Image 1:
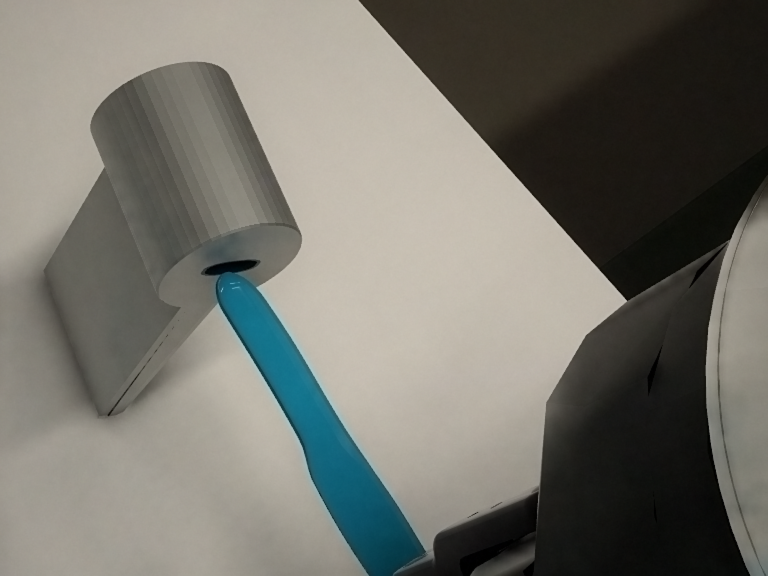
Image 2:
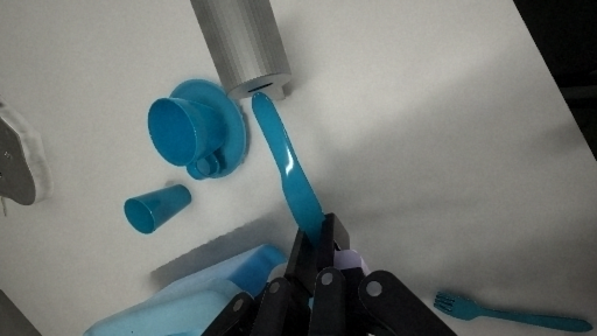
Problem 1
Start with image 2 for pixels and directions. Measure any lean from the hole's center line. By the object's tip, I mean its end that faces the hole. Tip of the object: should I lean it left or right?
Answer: Right.
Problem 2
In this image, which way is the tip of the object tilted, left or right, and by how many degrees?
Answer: Left, 5 degrees
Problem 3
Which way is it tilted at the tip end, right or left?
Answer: left
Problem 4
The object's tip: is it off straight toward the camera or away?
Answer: Away, by 6°.
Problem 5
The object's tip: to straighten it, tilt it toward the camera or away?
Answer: Toward, by 6°.
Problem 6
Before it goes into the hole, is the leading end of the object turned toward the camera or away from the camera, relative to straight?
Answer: away
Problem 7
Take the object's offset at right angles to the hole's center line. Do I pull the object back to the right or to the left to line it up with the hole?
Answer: right
